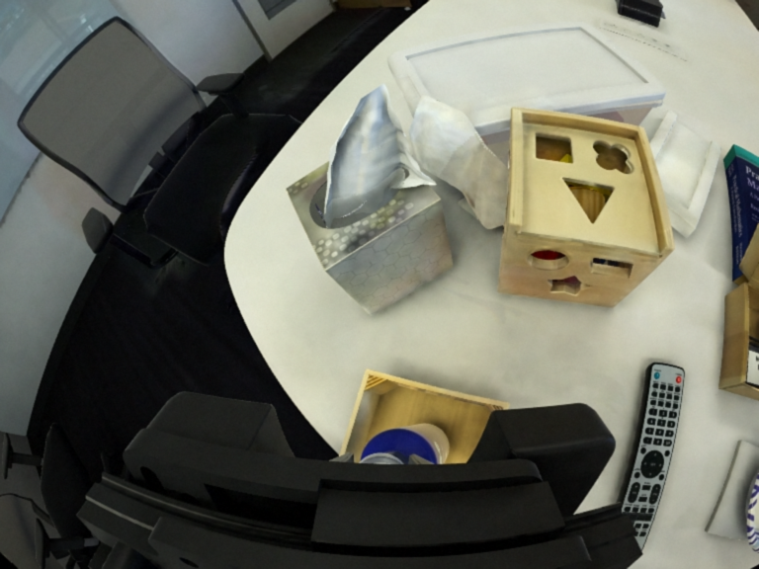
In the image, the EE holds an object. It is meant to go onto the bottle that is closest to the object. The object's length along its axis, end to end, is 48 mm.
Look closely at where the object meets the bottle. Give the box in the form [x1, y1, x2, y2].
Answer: [330, 440, 430, 540]
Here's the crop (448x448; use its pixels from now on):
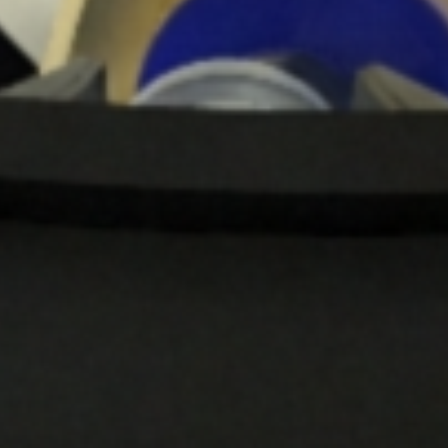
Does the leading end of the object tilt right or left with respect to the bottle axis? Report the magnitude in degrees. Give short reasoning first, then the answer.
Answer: Leading end at (228, 176)
10 mm back along its center line: (228, 192)
If it were straight, that would be at (204, 192)
The difference has a component of 23.0 px right
At about 8.94 px/mm, that's 23.0 / 8.94 = 2.6 mm
Its tail end leans asin(2.6 / 10) = 15° that way, so its leading end points left
So: left, 15°
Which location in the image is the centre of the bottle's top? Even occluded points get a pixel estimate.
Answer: (262, 148)
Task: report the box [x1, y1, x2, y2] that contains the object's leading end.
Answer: [103, 59, 352, 291]
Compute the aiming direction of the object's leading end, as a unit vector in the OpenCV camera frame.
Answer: [0.00, 0.40, 0.92]
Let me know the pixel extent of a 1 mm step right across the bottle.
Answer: 7.8
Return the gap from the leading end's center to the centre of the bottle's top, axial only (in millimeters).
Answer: 17.6 mm
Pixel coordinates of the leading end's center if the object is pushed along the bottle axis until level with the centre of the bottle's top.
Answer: (263, 152)
